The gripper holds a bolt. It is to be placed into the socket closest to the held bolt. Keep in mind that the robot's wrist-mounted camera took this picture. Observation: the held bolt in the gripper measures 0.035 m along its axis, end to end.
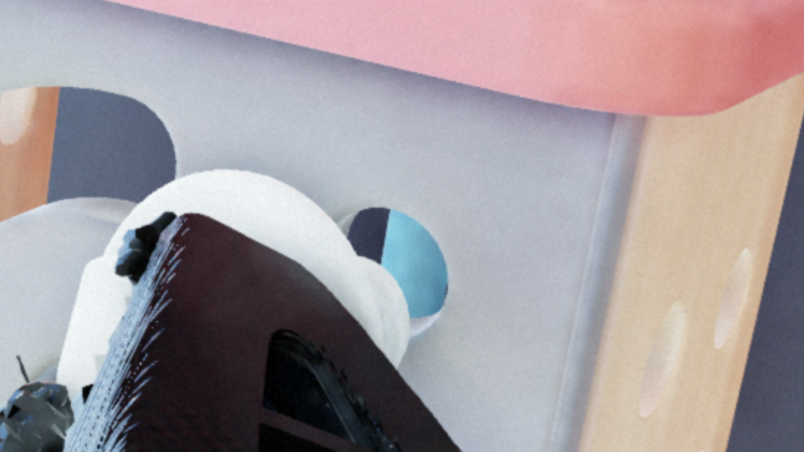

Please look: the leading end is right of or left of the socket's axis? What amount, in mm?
0.0 mm
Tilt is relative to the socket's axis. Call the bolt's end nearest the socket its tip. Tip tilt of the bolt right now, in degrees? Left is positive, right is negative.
-11°
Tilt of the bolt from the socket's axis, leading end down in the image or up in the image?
down
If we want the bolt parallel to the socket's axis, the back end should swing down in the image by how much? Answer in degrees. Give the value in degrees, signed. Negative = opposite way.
10
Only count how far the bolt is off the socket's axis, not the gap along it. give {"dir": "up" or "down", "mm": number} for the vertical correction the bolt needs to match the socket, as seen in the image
{"dir": "up", "mm": 3.3}
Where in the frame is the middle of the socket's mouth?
x=381, y=275
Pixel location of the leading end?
x=362, y=319
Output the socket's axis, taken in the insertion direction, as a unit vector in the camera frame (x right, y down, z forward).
[0.38, -0.13, 0.92]
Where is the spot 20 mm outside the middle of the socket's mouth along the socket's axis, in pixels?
x=309, y=330
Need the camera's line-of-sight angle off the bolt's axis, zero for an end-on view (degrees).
32
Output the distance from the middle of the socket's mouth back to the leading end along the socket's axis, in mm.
5.8
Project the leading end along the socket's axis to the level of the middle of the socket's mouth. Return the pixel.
x=380, y=304
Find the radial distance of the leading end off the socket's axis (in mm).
3.3
